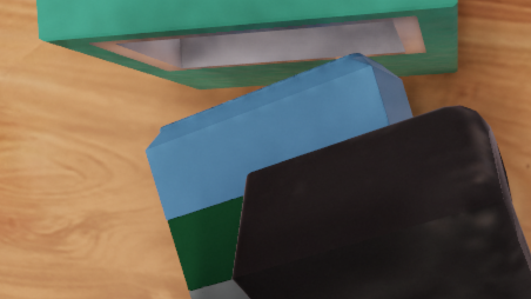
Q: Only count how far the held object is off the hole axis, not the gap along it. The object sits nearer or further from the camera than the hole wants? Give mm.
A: Further, 4 mm.
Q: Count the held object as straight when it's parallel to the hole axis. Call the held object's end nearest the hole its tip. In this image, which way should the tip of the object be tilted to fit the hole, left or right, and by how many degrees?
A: Right, 14 degrees
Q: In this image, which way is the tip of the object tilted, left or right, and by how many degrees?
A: Left, 14 degrees
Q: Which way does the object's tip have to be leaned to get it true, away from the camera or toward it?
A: Toward
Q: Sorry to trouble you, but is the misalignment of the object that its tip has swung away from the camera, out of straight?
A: Yes
